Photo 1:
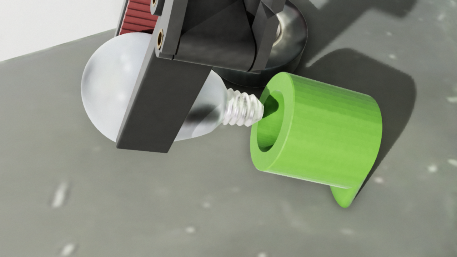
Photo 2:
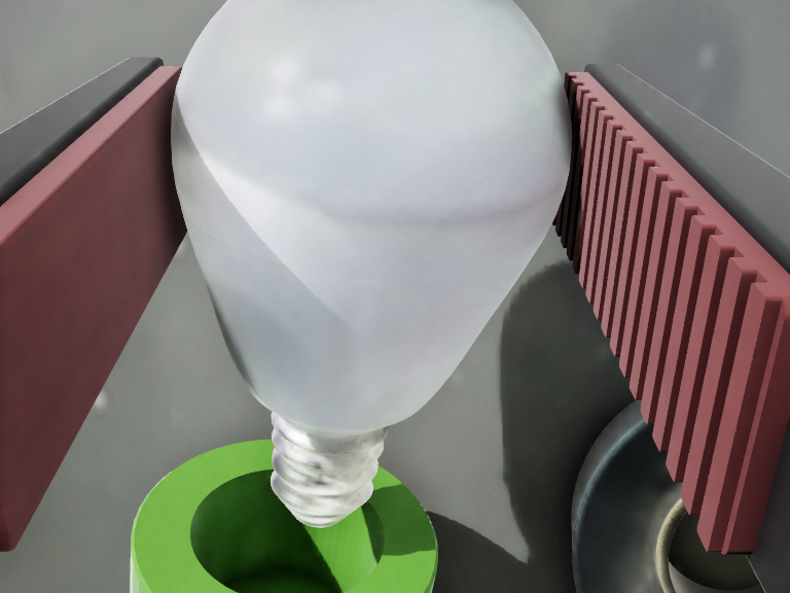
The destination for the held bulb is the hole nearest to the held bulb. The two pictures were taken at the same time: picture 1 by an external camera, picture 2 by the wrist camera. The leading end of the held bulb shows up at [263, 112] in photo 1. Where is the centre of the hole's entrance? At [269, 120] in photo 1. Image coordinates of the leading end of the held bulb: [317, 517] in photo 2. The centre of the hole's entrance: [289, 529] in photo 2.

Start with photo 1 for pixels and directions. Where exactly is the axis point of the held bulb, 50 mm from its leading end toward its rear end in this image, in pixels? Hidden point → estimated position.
[163, 94]
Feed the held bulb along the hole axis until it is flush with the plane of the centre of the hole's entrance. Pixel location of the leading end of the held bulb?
[269, 114]
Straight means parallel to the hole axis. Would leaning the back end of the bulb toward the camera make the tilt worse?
No
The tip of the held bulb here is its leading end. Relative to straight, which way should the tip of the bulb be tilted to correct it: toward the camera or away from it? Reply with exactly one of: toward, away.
away
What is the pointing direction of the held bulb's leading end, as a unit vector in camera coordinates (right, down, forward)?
[0.96, 0.16, 0.24]
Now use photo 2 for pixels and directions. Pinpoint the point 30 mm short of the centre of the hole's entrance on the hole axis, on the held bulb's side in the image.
[308, 376]
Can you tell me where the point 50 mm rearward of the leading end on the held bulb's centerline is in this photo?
[357, 226]
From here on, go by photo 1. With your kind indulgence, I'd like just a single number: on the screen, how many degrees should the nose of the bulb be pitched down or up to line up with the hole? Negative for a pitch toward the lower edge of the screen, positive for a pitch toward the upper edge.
-4°
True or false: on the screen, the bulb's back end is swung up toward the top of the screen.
False
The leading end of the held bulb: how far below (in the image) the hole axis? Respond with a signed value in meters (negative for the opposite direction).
-0.0031
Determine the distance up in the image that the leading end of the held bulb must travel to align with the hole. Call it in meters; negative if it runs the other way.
-0.0031
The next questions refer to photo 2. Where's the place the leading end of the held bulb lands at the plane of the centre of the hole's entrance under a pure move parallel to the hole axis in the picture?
[315, 533]
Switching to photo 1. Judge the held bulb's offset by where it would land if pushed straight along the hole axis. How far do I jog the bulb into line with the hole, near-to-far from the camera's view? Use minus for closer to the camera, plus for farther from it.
-2.9 mm
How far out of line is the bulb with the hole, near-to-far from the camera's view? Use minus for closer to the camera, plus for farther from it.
+2.9 mm
